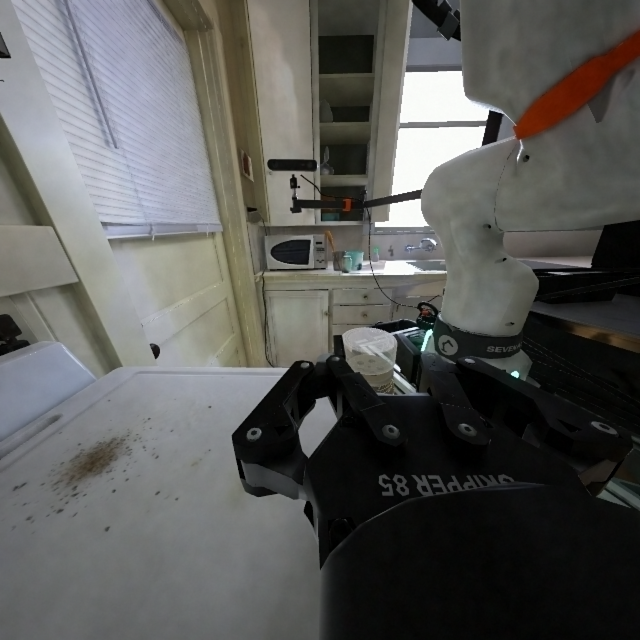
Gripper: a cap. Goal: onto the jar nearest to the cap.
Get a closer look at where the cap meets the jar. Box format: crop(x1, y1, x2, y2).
crop(320, 300, 430, 410)
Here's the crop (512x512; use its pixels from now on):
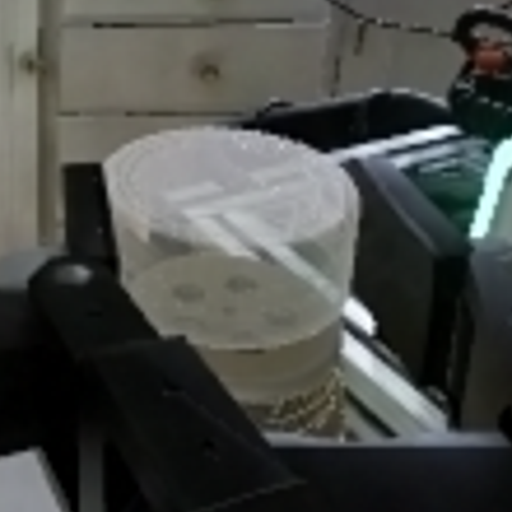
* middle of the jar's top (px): (229, 310)
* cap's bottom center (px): (219, 270)
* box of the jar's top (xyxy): [121, 251, 344, 384]
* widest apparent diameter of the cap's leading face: 256 px
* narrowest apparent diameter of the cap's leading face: 139 px
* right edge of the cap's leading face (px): (349, 284)
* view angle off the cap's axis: 56°
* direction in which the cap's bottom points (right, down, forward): [0.04, 0.92, 0.39]
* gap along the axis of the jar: 8.6 mm
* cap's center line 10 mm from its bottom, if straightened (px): (222, 221)
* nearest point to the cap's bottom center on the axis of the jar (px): (232, 271)
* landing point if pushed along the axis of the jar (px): (216, 309)
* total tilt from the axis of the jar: 0°
